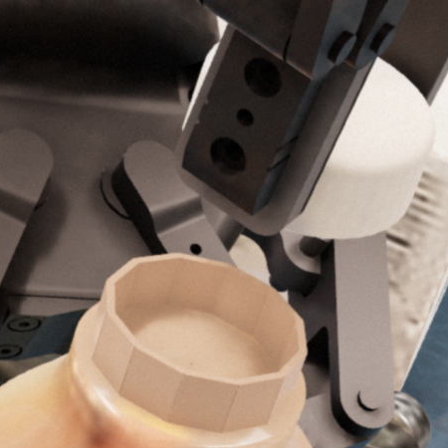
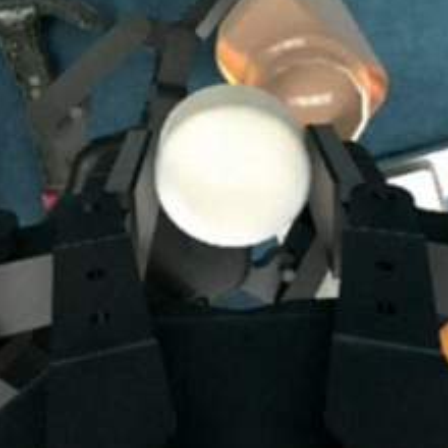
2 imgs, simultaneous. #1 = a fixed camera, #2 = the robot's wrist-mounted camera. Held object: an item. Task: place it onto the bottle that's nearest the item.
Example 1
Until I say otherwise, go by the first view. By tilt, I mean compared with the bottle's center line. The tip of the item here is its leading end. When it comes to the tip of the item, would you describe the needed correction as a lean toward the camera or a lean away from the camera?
Toward

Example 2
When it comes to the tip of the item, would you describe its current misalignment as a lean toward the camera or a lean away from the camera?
Away

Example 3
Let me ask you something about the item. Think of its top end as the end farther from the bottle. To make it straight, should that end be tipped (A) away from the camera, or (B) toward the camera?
A

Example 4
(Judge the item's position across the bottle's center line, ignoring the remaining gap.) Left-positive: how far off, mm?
-5.4 mm

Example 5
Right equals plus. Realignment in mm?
-5.4 mm

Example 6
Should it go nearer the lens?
Yes
